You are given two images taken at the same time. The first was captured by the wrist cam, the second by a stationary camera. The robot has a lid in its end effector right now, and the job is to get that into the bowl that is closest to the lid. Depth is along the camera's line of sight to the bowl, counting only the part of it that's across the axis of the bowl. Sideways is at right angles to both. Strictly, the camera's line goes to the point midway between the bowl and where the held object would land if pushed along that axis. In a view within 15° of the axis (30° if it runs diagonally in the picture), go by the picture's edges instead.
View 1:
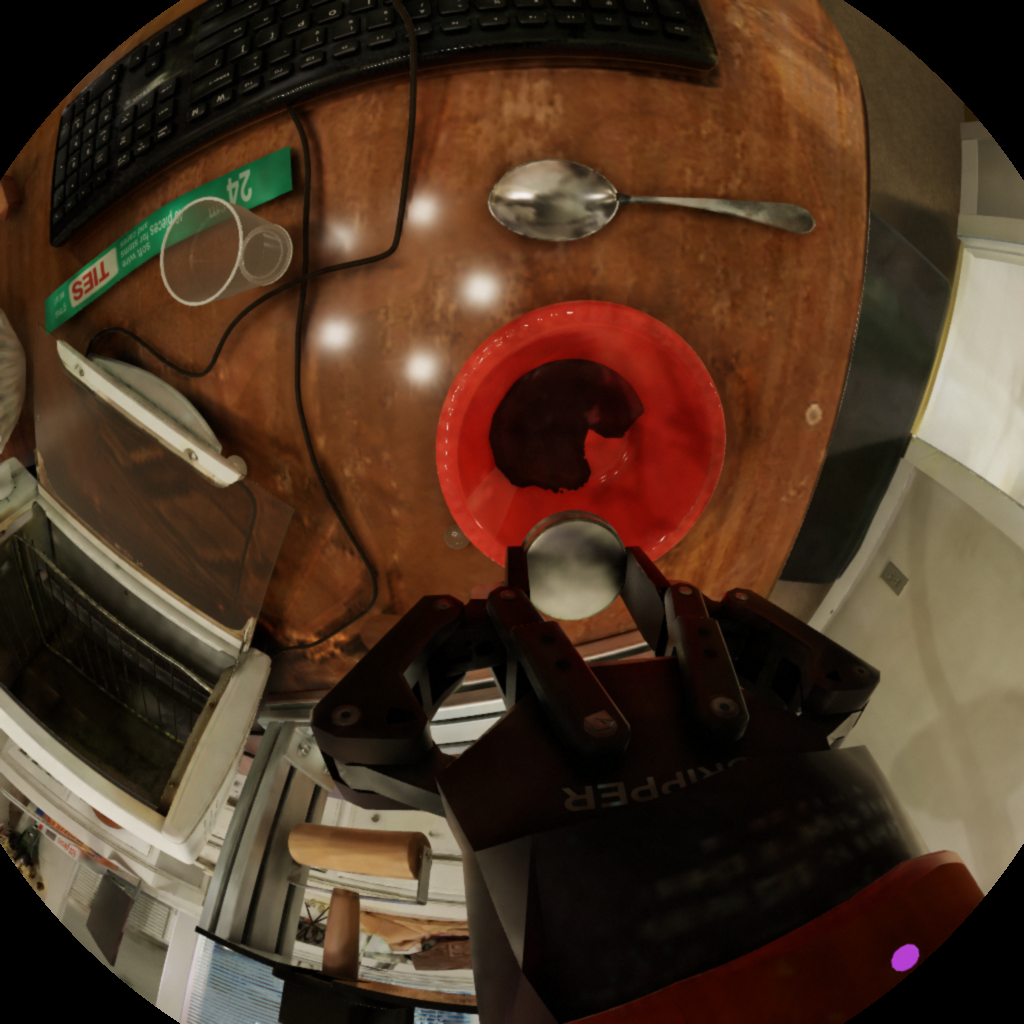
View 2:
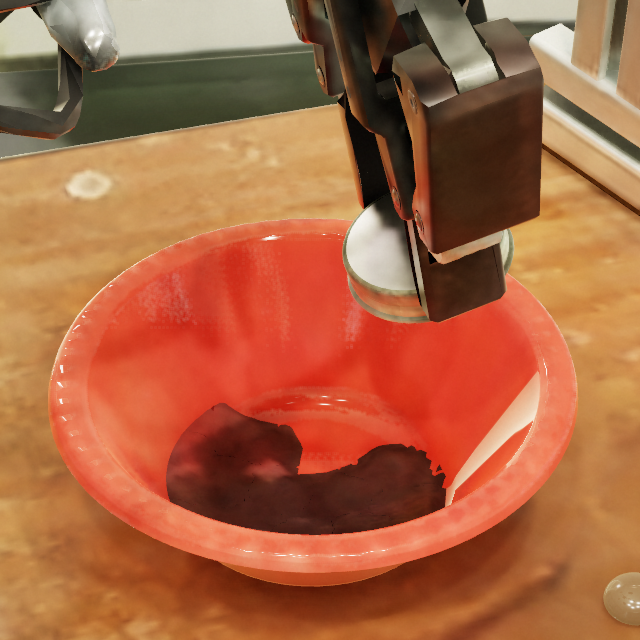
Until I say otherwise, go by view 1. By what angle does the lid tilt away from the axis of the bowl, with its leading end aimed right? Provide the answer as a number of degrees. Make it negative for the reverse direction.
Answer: -7.0
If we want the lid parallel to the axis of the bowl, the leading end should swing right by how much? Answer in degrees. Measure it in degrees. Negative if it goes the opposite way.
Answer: 7.0
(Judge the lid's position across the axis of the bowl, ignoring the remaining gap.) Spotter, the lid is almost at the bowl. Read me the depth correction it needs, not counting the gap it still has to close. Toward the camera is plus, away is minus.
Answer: +22 mm
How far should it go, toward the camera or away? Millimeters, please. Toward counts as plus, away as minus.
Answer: +22 mm
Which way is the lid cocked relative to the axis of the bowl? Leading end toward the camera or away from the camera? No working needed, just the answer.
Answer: Away
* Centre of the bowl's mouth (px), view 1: x=591, y=462
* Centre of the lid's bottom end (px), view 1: x=571, y=563
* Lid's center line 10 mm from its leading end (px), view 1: x=575, y=571
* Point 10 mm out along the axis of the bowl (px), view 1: x=595, y=470
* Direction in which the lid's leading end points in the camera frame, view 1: [-0.03, -0.21, 0.98]
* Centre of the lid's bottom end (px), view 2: x=430, y=262
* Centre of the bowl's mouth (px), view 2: x=311, y=369
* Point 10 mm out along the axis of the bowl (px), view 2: x=312, y=342
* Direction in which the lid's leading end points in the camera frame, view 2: [0.27, 0.68, 0.68]
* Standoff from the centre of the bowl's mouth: 41 mm
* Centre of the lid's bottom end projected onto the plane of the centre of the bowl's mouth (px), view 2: x=423, y=377
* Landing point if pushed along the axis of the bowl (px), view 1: x=560, y=514
